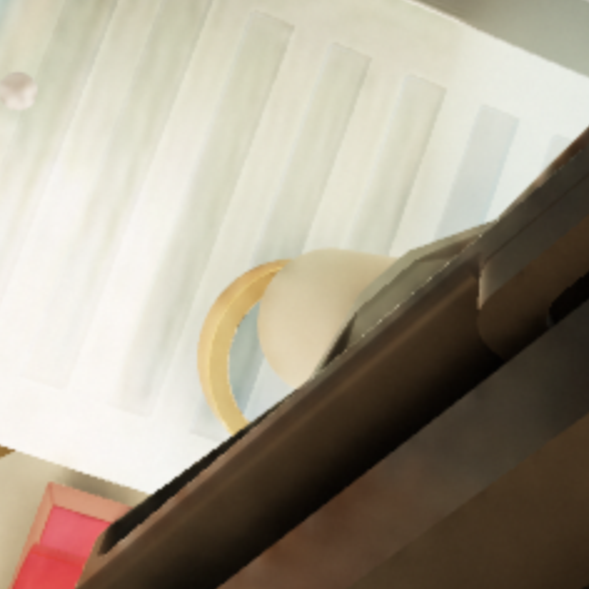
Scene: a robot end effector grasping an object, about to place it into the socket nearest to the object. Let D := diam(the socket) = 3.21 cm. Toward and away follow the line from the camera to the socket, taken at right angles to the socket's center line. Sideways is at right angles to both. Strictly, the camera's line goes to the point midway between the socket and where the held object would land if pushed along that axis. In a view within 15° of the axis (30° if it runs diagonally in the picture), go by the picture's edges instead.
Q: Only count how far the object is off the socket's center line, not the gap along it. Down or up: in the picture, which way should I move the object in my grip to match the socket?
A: down

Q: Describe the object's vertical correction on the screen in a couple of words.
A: Move it down
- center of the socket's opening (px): (309, 364)
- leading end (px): (329, 321)
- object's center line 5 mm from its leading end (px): (336, 324)
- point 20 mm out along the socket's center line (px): (335, 379)
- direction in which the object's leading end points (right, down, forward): [-0.26, 0.03, 0.97]
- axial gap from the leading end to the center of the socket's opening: 1.4 mm
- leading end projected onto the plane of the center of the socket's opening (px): (327, 321)
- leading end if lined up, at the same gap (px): (311, 365)
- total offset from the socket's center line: 9.3 mm
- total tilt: 2°
